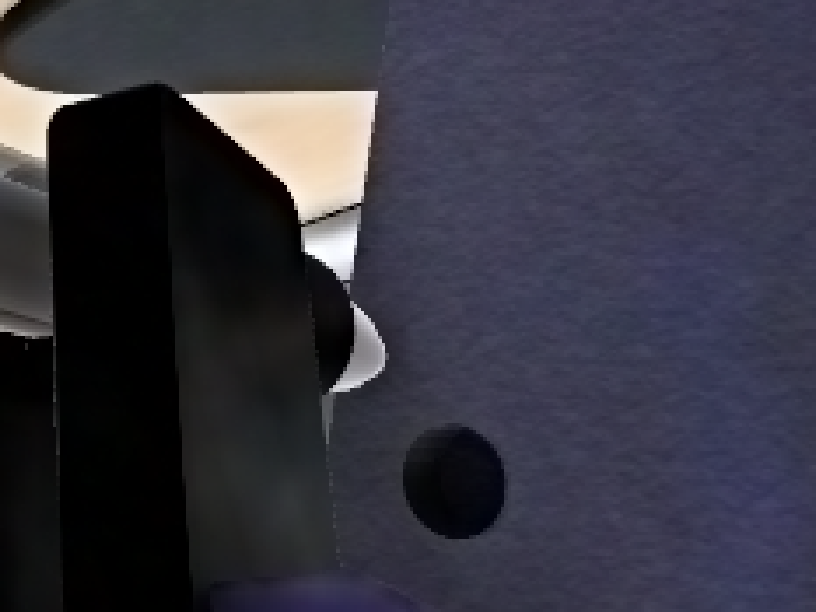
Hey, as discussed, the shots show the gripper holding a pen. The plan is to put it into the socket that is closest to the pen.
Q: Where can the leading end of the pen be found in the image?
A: (365, 355)
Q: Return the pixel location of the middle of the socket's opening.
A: (453, 480)
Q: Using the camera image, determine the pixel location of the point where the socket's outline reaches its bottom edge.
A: (456, 539)
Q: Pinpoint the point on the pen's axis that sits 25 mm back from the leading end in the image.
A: (246, 317)
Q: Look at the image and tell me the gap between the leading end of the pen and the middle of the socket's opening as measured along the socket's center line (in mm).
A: 25.2
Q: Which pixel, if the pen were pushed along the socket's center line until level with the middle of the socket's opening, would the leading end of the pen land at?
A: (458, 363)
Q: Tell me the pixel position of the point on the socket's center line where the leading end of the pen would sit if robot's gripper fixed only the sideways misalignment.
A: (357, 488)
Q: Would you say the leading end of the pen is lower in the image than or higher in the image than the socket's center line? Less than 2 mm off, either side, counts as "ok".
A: higher
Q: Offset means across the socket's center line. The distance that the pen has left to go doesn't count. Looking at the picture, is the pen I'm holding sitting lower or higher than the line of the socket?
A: higher
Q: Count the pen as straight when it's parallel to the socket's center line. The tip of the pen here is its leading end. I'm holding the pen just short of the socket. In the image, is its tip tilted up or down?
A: Down
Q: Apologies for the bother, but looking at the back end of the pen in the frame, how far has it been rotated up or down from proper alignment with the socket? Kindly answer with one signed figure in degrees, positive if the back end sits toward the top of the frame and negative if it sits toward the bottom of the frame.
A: +4°
